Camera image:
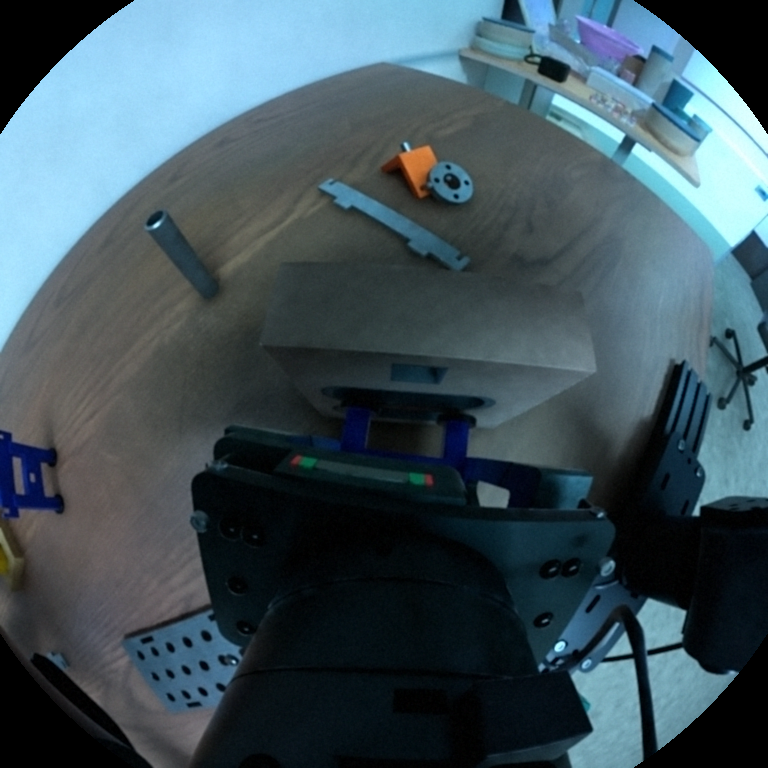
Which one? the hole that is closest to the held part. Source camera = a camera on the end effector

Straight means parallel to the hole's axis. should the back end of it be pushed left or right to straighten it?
right

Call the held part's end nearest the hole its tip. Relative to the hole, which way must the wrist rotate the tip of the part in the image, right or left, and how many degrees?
Left, 3.6 degrees

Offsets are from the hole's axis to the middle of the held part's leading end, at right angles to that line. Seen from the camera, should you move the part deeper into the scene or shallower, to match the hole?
Shallower
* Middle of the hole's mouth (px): (409, 399)
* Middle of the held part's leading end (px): (408, 411)
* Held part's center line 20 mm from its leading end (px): (404, 448)
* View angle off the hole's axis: 75.4°
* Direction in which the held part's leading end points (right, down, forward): [0.14, -0.95, 0.29]
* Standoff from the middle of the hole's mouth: 3.7 mm
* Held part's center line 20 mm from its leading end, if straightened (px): (406, 449)
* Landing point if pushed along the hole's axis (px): (409, 405)
